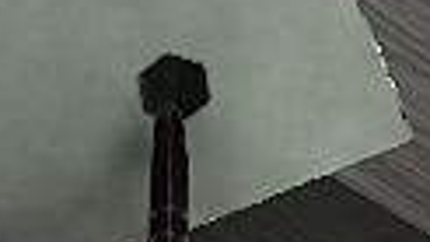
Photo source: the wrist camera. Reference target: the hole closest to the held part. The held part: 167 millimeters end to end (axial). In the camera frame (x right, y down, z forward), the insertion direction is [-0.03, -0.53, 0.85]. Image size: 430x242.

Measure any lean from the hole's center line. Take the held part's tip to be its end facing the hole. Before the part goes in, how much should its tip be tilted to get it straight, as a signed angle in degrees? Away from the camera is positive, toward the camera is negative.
+13°
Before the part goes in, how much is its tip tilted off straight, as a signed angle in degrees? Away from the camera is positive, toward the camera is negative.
-13°
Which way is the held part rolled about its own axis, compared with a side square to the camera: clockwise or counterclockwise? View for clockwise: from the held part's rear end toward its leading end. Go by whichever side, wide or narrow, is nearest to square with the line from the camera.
counterclockwise
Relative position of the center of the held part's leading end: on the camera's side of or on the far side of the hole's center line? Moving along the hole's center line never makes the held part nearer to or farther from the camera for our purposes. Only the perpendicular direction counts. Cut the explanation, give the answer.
far side
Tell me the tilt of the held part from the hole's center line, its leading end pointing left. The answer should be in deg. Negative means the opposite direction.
-2
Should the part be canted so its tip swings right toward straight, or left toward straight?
Left
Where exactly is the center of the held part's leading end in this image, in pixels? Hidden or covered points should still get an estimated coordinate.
(170, 104)
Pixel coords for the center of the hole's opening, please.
(173, 88)
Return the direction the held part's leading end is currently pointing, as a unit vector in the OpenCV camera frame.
[0.00, -0.70, 0.71]
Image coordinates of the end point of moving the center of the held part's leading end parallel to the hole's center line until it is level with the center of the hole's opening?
(170, 98)
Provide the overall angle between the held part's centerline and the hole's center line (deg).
13°
